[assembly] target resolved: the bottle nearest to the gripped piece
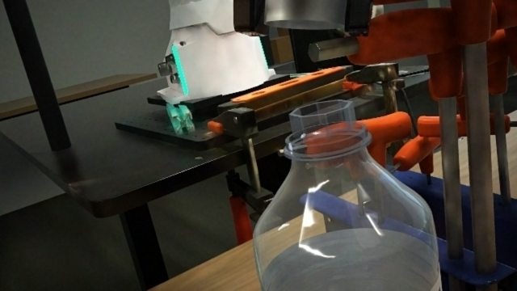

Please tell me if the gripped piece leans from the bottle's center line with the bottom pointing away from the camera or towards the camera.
Towards
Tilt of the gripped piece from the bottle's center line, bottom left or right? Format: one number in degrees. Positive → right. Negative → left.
-13
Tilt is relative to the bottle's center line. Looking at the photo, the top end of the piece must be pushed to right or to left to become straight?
left
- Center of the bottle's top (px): (320, 107)
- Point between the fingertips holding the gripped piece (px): (304, 37)
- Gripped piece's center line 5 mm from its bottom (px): (305, 9)
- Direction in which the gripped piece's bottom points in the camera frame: [-0.04, 0.99, 0.13]
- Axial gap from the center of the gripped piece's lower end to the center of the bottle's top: 28 mm
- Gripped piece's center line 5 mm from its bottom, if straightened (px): (301, 9)
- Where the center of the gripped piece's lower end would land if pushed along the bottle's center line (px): (319, 107)
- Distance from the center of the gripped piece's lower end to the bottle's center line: 1 mm
